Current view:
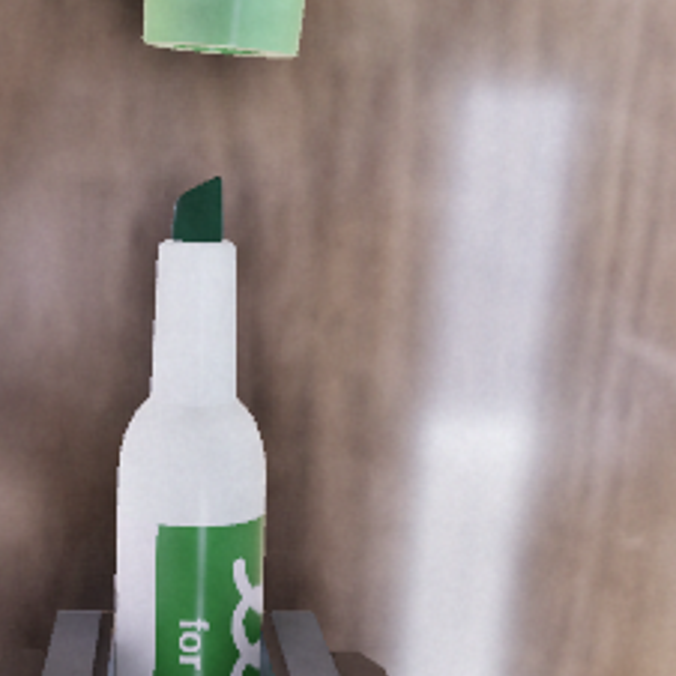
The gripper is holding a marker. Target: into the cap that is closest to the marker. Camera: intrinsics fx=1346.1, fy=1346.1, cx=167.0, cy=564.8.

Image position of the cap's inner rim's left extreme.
x=172, y=45

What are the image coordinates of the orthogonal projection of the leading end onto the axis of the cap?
x=208, y=175

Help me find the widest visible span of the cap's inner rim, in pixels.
94 px

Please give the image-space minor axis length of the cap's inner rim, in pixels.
5 px

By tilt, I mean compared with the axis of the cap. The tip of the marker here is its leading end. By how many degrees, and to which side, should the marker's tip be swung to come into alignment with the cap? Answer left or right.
4 degrees, right

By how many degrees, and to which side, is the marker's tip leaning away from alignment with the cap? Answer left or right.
4 degrees, left

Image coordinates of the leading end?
x=207, y=176

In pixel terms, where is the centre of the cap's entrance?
x=219, y=50

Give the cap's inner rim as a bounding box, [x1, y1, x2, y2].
[172, 45, 266, 54]

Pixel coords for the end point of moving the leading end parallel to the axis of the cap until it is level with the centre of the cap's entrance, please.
x=218, y=48

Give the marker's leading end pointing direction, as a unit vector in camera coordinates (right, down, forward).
[0.02, -0.95, -0.30]

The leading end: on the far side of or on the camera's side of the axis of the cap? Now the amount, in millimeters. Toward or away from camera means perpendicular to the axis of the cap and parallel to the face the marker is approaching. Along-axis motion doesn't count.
Hard to tell from this view: somewhere between 10.0 mm to the camera's side and 14.0 mm to the far side. I'd look again from closer, or from another side.

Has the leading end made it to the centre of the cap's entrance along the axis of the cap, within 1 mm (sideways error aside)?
no
